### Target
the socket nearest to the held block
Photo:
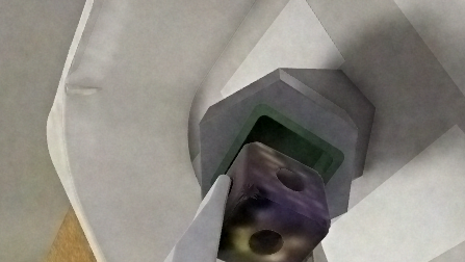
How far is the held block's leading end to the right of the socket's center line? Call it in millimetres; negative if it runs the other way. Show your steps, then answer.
Leading end at (265, 184), socket at (275, 170)
Gap along the axis ≈ 16.9 mm
Pushed straight in, it lands at (266, 170)
Its miss has a component of 9.6 px left
Scale that way ≈ 2.25 px/mm
Offset = 9.6 / 2.25 = 4.3 mm
=> -4.3
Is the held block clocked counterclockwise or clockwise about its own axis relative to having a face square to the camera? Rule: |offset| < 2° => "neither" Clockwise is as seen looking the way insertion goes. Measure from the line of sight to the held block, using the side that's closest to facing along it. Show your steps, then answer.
Across its leading end, its midline runs from (229, 167) to (300, 201)
Square to the camera, that would run from (224, 185) to (306, 184)
So it's rolled about 31° clockwise
=> Clockwise
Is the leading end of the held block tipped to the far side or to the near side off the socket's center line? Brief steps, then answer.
Leading end at (265, 184)
30 mm back along its center line: (266, 234)
If it were straight, that would be at (264, 219)
The difference has a component of 16.5 px to the far side
At about 2.51 px/mm, that's 16.5 / 2.51 = 6.6 mm
Its back end leans asin(6.6 / 30) = 13° that way, so its leading end points to the near side
=> Near side
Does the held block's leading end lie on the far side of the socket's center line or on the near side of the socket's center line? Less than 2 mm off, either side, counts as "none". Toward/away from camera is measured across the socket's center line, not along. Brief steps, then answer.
Leading end at (265, 184), socket at (275, 170)
Gap along the axis ≈ 16.9 mm
Pushed straight in, it lands at (266, 170)
Its miss has a component of 0.6 px to the near side
Scale that way ≈ 2.1 px/mm
Offset = 0.6 / 2.1 = 0.3 mm
=> none
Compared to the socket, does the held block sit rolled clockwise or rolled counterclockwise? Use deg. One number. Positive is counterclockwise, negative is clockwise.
1
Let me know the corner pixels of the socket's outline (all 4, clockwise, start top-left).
(262, 112), (336, 157), (288, 222), (218, 183)
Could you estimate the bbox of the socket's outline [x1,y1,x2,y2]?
[218, 112, 336, 222]
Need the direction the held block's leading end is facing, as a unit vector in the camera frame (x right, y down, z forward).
[0.02, -0.63, 0.78]
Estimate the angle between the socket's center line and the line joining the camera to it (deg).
21°
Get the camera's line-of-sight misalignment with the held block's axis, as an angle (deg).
36°
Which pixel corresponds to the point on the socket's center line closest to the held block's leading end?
(276, 185)
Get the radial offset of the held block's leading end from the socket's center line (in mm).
4.3 mm
